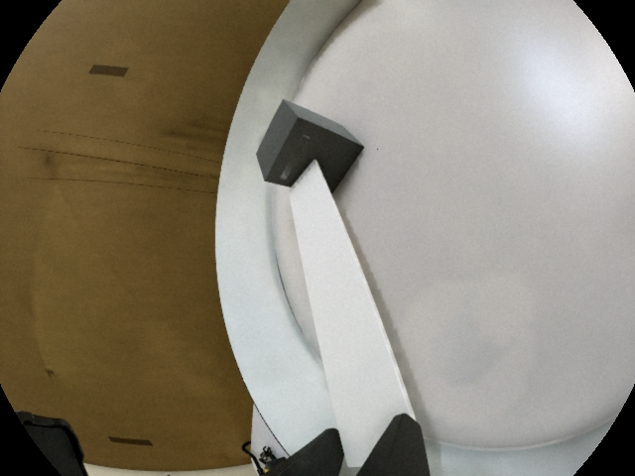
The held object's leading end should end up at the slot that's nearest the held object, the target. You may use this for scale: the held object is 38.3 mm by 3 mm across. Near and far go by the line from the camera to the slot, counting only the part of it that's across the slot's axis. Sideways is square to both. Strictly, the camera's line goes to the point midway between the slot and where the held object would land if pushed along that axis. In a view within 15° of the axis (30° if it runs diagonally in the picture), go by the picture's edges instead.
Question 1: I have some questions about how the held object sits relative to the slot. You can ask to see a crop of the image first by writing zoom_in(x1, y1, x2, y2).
zoom_in(210, 110, 420, 320)
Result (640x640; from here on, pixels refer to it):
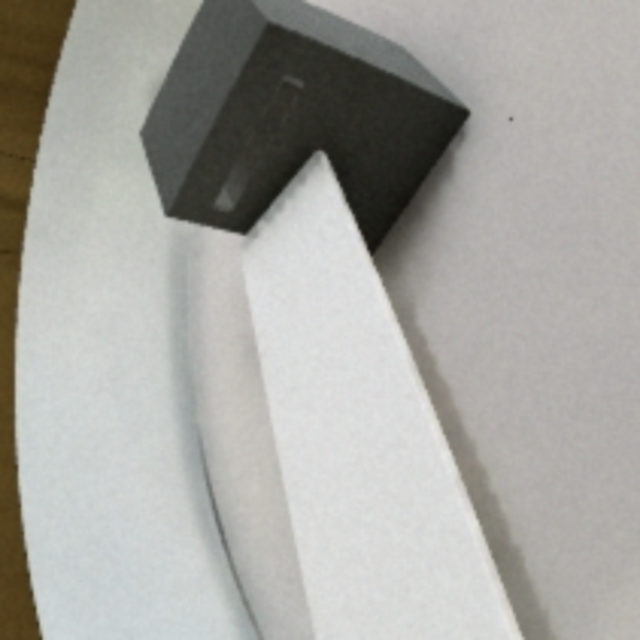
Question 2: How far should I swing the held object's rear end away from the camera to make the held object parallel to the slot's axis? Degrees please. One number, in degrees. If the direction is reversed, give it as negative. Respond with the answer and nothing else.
9
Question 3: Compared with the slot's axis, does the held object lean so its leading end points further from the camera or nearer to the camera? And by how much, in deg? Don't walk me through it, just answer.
further, 9 deg
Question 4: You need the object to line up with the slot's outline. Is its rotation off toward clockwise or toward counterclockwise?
It's off toward clockwise.
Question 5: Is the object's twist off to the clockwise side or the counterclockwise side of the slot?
clockwise
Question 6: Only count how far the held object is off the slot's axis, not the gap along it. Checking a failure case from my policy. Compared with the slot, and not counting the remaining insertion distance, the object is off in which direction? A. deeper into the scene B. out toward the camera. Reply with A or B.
A
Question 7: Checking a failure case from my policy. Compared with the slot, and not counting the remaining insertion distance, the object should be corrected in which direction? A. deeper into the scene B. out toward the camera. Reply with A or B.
B
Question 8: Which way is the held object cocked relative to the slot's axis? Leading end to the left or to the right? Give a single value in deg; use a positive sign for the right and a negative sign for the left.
6
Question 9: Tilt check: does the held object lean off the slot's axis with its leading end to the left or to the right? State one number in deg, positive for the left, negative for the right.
-6
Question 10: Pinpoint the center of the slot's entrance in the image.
x=256, y=146
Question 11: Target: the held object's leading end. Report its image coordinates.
x=280, y=199
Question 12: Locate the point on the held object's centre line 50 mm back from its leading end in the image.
x=310, y=303
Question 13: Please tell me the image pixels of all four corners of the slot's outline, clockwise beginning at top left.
x=282, y=80, x=301, y=87, x=233, y=208, x=214, y=203
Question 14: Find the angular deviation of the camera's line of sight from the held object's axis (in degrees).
31 deg
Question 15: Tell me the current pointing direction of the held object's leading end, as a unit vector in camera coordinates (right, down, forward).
[-0.19, -0.69, 0.70]
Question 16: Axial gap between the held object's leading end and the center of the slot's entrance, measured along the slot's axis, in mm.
1.2 mm
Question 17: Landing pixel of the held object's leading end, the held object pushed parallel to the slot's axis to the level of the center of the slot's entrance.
x=279, y=197
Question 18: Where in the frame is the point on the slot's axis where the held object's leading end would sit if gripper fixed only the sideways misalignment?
x=257, y=148
